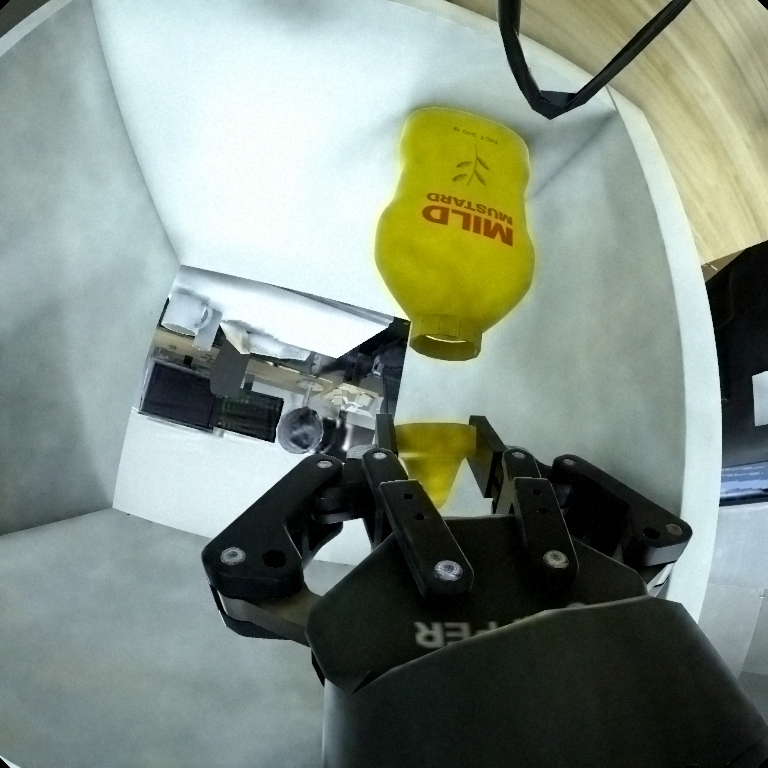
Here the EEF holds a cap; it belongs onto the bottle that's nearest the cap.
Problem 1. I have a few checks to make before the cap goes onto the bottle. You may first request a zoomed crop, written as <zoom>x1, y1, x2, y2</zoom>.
<zoom>290, 270, 590, 570</zoom>
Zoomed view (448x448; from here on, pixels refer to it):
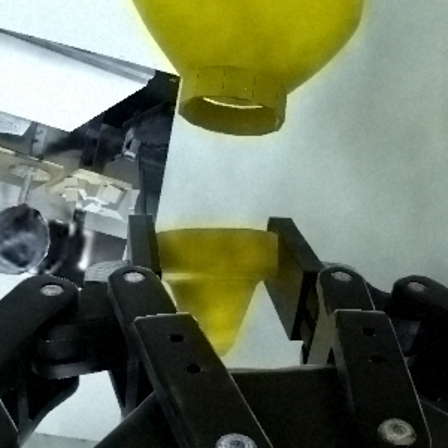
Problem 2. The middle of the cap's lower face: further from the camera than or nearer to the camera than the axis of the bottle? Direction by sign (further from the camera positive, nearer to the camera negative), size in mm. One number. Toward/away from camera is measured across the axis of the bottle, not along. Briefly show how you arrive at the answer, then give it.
Leading end at (213, 237), bottle at (230, 117)
Gap along the axis ≈ 35.4 mm
Pushed straight on, it lands at (229, 125)
Its miss has a component of 7.9 px further from the camera
Scale that way ≈ 1.15 px/mm
Offset = 7.9 / 1.15 = 6.9 mm
Answer: +6.9
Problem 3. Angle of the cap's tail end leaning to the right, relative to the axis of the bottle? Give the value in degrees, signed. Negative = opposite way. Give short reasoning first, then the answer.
Leading end at (213, 237)
30 mm back along its center line: (212, 339)
If it were straight, that would be at (196, 337)
The difference has a component of 15.8 px to the right
At about 3.45 px/mm, that's 15.8 / 3.45 = 4.6 mm
Its tail end leans asin(4.6 / 30) = 9° that way, so its leading end points to the left
Answer: +9
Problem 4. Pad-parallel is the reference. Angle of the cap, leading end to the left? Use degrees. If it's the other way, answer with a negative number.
0
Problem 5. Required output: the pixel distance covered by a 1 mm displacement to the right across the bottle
3.3
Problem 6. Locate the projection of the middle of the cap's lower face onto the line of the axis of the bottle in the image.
(213, 233)
